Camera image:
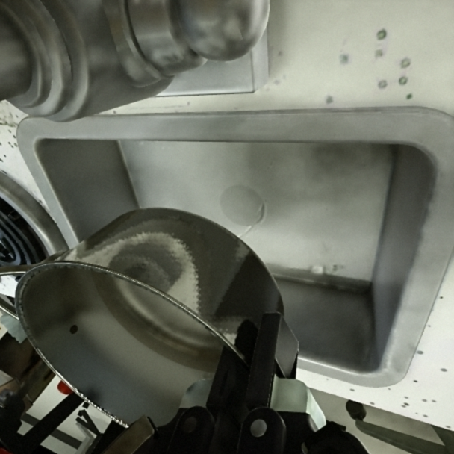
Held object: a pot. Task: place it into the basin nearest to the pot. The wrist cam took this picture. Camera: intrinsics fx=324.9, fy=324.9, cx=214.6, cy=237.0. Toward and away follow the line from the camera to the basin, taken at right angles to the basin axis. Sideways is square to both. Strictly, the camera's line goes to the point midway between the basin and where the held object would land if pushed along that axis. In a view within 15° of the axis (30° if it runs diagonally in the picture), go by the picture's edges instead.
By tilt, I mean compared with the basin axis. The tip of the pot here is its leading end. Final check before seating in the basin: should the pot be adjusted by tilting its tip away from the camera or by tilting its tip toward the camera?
It should be adjusted by tilting its tip 3.8° toward the camera.
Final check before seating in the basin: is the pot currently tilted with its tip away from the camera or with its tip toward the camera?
It is tilted with its tip 3.8° away from the camera.
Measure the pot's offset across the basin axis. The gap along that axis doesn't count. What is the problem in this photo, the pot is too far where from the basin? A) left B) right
B
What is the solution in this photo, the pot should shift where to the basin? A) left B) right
A
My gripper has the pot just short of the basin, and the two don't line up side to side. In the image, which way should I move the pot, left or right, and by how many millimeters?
Left, 1 mm
